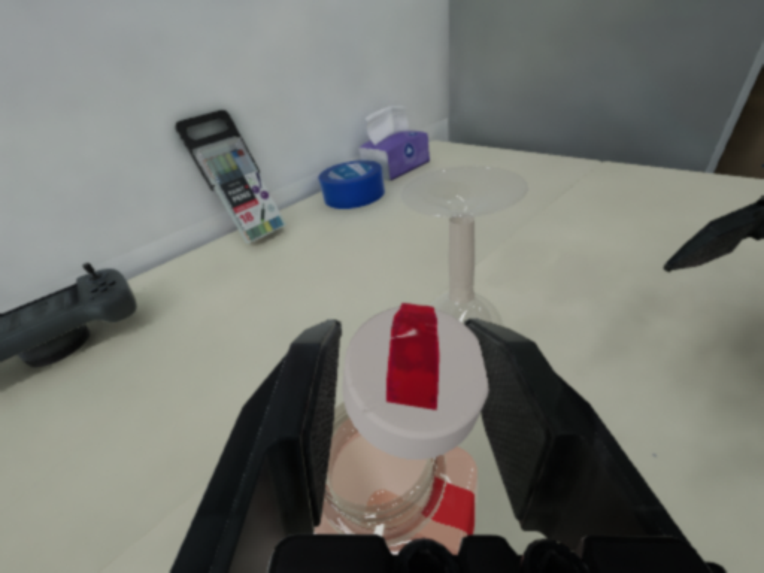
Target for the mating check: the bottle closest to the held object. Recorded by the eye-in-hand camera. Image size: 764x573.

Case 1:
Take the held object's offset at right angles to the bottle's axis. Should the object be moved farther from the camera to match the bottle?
No

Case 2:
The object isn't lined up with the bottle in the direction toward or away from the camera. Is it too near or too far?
Too far

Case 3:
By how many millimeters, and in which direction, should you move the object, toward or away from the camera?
9 mm toward the camera

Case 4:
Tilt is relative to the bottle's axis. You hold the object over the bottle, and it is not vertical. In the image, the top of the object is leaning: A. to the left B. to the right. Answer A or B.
B

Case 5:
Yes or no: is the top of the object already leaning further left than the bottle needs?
no

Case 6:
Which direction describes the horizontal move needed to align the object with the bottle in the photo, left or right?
Left

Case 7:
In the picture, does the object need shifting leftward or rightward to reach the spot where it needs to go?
It needs shifting leftward.

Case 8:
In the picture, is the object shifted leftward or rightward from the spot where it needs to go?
It's shifted rightward.

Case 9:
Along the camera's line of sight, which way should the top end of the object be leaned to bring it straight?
Away from the camera

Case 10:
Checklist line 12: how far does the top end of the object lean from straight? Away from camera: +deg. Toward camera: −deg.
-14°
